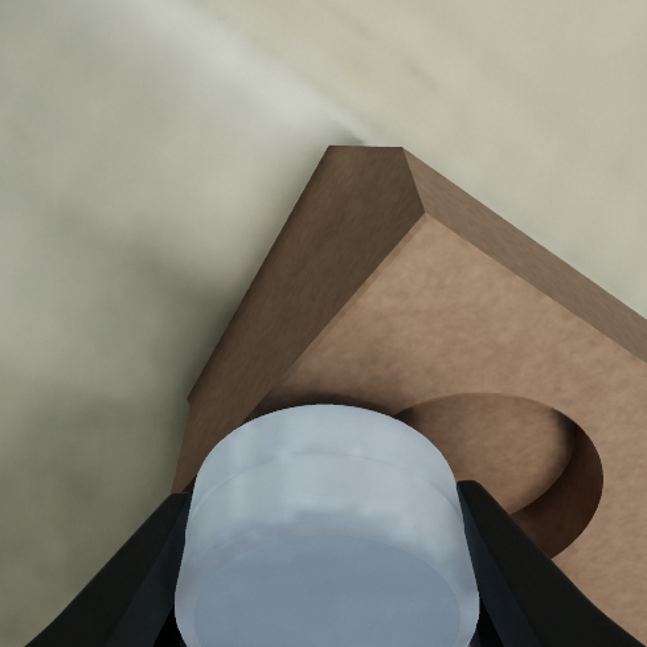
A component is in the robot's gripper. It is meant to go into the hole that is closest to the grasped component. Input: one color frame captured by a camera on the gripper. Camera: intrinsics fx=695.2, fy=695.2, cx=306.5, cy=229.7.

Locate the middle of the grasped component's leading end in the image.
[324, 502]
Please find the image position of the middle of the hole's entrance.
[467, 497]
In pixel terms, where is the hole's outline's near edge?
[459, 393]
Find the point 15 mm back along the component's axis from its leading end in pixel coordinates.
[326, 590]
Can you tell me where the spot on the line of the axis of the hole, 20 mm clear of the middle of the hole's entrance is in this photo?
[497, 613]
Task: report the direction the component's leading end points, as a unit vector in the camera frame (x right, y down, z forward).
[0.01, -0.46, 0.89]
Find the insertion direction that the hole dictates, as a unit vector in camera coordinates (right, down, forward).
[0.00, -0.45, 0.89]
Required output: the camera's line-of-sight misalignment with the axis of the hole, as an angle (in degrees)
49°
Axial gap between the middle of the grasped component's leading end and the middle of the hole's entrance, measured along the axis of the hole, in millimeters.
2.7 mm
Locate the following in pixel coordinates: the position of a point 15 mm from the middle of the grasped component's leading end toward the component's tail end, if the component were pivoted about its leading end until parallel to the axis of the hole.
[327, 589]
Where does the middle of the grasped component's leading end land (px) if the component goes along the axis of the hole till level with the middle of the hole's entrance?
[324, 489]
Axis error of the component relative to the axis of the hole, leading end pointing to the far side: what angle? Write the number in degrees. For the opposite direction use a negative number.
0
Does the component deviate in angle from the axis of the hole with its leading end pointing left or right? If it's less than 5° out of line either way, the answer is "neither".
neither
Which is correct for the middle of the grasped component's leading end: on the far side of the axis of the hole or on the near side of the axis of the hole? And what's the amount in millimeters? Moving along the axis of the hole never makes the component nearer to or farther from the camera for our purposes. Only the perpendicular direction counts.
near side, 5.3 mm
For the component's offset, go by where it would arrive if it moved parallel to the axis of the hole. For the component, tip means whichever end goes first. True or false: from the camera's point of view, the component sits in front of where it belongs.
True
